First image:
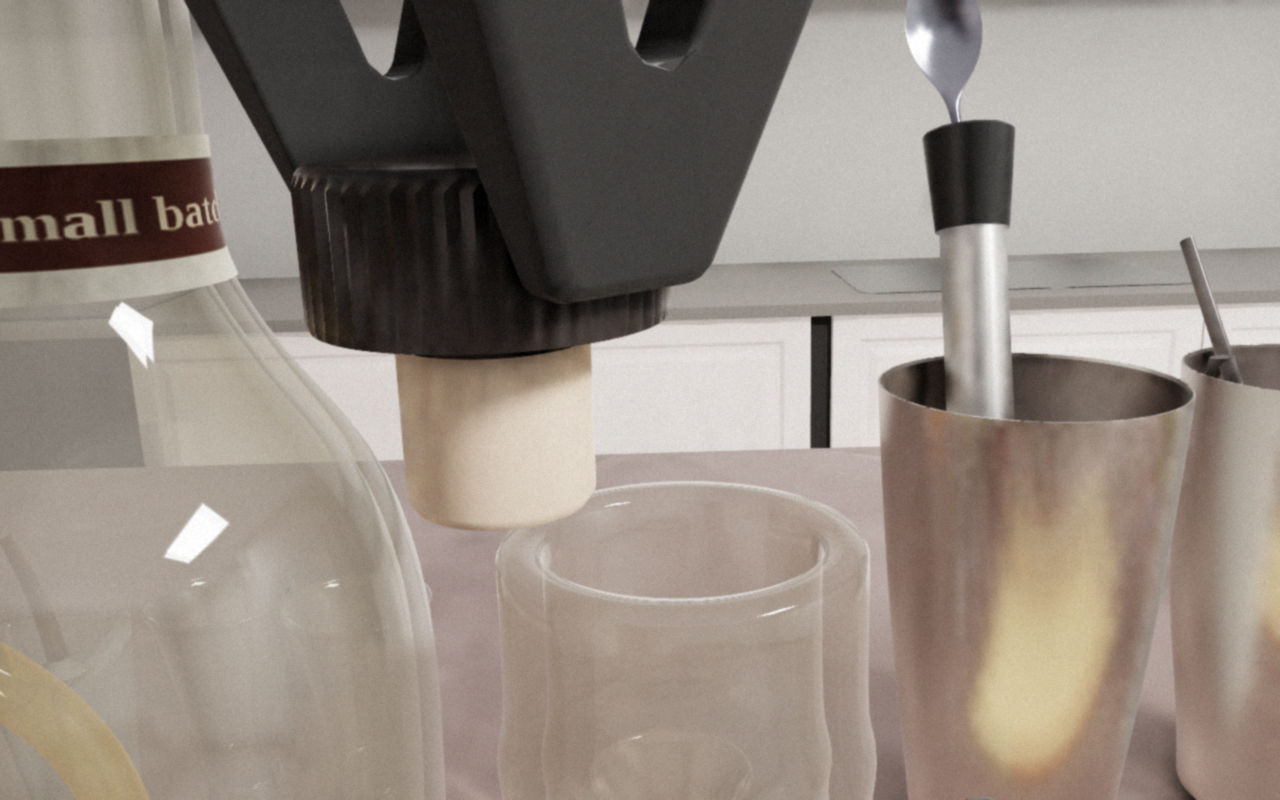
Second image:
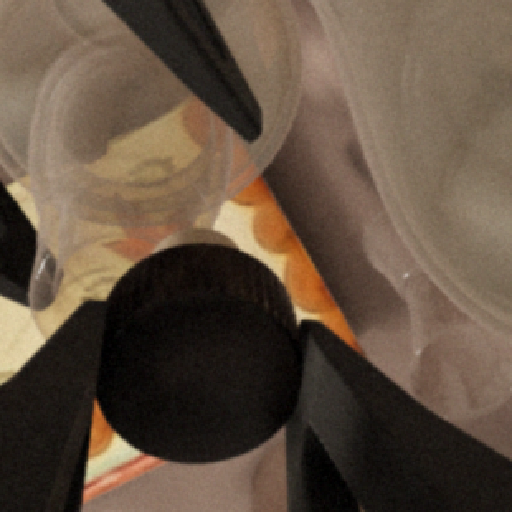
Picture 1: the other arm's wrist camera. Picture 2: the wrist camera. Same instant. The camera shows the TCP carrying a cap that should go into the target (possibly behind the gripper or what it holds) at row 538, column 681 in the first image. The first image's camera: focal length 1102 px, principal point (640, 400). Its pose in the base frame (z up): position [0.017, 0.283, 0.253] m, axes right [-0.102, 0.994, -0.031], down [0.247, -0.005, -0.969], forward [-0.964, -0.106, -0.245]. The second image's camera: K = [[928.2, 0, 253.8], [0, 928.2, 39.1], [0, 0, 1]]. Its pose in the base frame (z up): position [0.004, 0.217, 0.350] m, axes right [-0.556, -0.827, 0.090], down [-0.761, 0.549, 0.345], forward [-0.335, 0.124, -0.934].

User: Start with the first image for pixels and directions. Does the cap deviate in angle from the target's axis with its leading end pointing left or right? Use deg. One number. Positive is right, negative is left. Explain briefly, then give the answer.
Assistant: Leading end at (503, 499)
20 mm back along its center line: (488, 255)
If it were straight, that would be at (487, 255)
The difference has a component of 1.4 px right
At about 12.96 px/mm, that's 1.4 / 12.96 = 0.1 mm
Its tail end leans asin(0.1 / 20) = 0° that way
Answer: 0
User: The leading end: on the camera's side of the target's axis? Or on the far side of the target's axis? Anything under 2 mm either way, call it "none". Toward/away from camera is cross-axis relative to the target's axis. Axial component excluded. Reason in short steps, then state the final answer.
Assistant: The first image: leading end at (503, 499), target at (681, 538)
The second image: leading end at (196, 266), target at (121, 300)
Let g be the gap along the axis, d the offset away from the first image's camera, and s the offset to the right in the first image
s ≈ -14.4 mm
In the first image it looks 3.5 mm out along the axis: 0.93 g + 0.36 d + 0.03 s = 3.5
In the second image it looks 11.4 mm across the axis (right is positive): 0.76 d - 0.65 s = 11.4
Solving: g = 3.2 mm, d = 2.7 mm
Answer: Far side
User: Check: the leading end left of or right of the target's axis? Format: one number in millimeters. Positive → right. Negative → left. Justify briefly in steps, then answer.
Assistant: Leading end at (503, 499), target at (681, 538)
Gap along the axis ≈ 3.2 mm
Pushed straight in, it lands at (505, 535)
Its miss has a component of 175.7 px left
Scale that way ≈ 12.22 px/mm
Offset = 175.7 / 12.22 = 14.4 mm
Answer: -14.4
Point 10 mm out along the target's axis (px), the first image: (678, 419)
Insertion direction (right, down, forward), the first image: [0.03, 0.97, 0.24]
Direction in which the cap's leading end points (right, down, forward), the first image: [0.02, 0.97, 0.26]
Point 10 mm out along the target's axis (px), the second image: (118, 339)
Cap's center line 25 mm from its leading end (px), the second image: (199, 372)
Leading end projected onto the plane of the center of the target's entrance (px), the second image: (195, 255)
